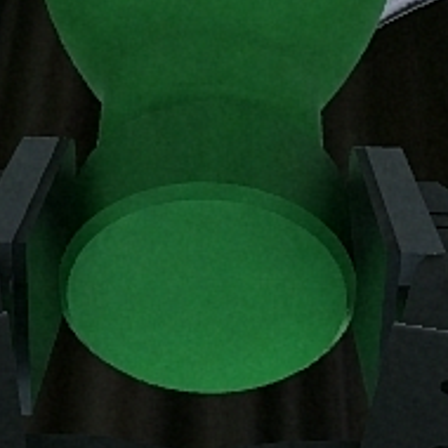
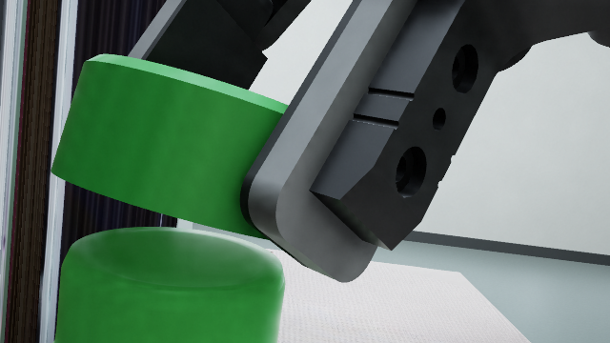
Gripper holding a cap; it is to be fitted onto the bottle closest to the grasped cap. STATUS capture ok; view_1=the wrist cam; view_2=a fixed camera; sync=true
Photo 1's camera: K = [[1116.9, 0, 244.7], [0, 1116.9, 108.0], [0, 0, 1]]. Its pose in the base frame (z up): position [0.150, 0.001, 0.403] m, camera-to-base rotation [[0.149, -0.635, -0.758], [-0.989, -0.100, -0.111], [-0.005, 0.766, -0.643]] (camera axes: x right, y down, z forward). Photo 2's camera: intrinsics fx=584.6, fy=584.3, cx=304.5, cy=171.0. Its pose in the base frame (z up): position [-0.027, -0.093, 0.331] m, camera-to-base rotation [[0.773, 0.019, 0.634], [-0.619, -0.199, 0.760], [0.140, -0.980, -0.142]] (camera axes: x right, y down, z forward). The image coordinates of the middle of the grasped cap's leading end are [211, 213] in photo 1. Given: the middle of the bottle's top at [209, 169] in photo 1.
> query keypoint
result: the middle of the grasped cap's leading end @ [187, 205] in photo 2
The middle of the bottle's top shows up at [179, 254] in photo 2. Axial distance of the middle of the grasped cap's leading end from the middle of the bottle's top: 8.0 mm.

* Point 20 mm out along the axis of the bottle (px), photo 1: [206, 285]
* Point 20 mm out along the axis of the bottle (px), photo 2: [194, 128]
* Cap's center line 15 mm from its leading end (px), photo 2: [215, 112]
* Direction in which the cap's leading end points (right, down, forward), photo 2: [-0.28, 0.96, -0.03]
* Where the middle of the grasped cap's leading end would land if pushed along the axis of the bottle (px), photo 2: [181, 255]
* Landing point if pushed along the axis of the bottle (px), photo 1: [212, 169]
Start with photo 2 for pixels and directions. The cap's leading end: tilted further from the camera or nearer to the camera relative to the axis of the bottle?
Nearer
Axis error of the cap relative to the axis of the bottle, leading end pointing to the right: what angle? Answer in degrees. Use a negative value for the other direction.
-10
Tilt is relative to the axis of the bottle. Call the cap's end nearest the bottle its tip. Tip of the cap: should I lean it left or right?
Right.
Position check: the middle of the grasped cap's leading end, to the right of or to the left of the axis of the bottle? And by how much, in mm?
Right, 0.2 mm
